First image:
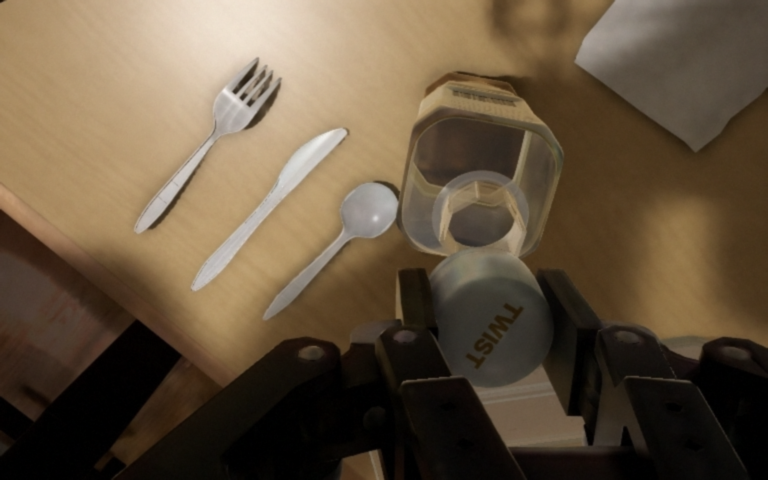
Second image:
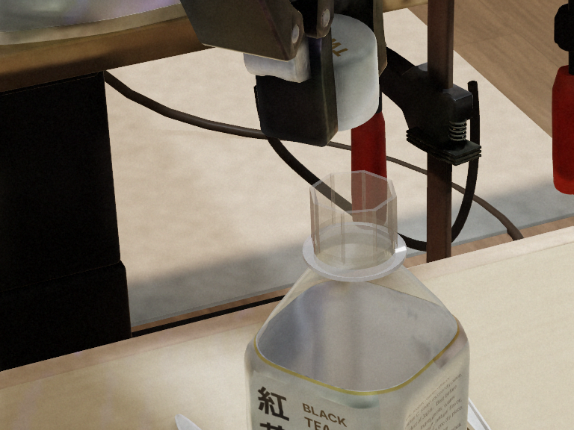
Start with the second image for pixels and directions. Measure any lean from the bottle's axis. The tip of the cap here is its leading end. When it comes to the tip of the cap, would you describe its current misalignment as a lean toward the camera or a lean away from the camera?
Away

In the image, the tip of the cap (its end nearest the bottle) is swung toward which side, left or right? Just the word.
left

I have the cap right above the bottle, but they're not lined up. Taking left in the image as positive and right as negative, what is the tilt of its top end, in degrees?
-2°

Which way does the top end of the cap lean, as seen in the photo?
Right

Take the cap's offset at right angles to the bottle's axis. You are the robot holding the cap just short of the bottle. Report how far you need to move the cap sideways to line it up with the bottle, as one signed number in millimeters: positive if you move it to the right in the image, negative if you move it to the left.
+7.3 mm

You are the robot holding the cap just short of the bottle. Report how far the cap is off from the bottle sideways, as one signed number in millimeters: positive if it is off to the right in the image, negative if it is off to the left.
-7.3 mm

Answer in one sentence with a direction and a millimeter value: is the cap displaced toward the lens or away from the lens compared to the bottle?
It is displaced 5.3 mm away from the lens.

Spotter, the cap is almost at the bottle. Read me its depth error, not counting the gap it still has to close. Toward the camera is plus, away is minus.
-5.3 mm

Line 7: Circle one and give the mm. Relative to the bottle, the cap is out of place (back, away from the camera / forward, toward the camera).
Back, away from the camera, 5.3 mm
